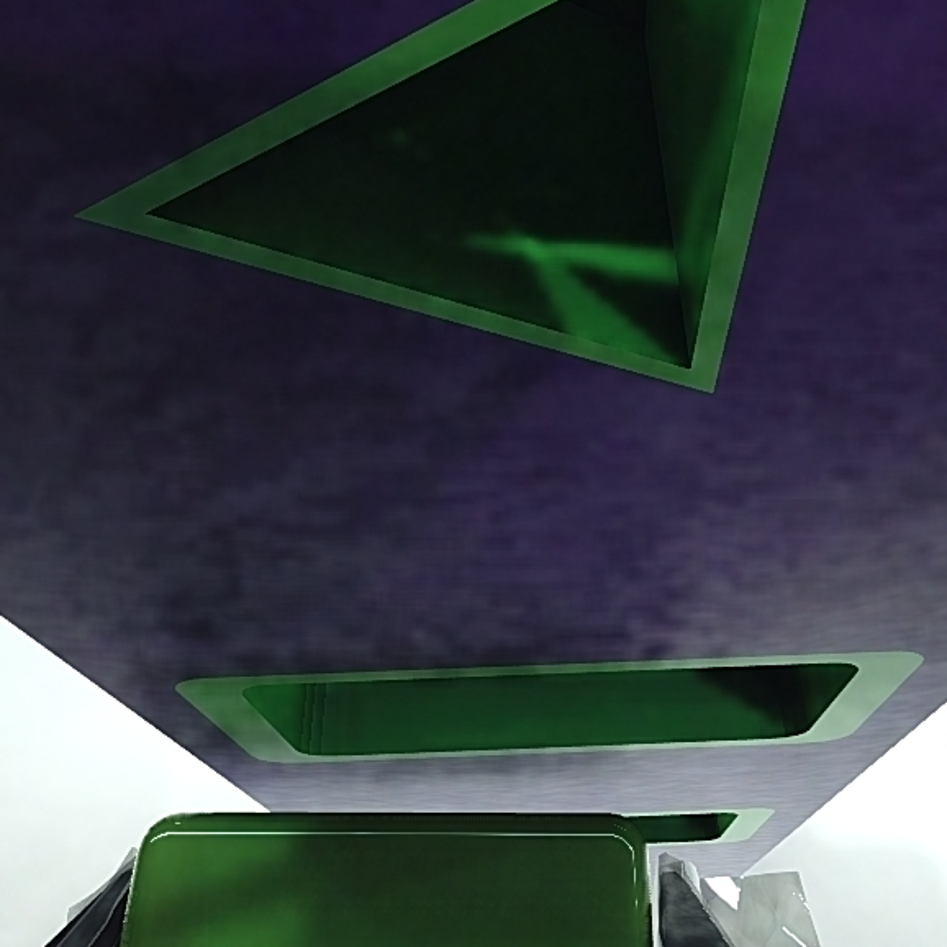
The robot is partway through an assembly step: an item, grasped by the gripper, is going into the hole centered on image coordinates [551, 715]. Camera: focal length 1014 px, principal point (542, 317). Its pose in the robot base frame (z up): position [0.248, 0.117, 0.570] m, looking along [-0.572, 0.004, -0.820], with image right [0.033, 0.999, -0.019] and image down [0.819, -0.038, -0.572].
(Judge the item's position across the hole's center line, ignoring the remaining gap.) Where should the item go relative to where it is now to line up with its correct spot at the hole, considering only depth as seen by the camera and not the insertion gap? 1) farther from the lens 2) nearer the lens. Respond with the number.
2
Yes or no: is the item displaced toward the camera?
No
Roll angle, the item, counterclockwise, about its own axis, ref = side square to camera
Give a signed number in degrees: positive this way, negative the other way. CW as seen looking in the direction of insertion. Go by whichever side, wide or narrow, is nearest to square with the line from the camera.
5
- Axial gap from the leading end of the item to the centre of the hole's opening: 4.8 mm
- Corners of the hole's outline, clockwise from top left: (233, 686), (866, 661), (803, 737), (302, 757)
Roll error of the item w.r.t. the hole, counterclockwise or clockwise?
Clockwise
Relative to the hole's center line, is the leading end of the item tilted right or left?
Right
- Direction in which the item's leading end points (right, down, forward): [0.00, -0.83, 0.55]
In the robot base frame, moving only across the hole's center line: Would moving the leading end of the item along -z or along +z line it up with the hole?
+z
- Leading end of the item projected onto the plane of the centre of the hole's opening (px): (407, 771)
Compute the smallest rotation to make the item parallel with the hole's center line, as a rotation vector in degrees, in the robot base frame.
[0, -1, 2]
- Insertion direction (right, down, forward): [-0.03, -0.82, 0.57]
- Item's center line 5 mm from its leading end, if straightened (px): (402, 885)
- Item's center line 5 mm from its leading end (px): (401, 885)
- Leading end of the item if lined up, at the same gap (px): (554, 778)
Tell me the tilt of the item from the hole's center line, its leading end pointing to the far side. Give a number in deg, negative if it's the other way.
-2
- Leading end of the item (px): (405, 825)
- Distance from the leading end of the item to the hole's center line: 24.3 mm
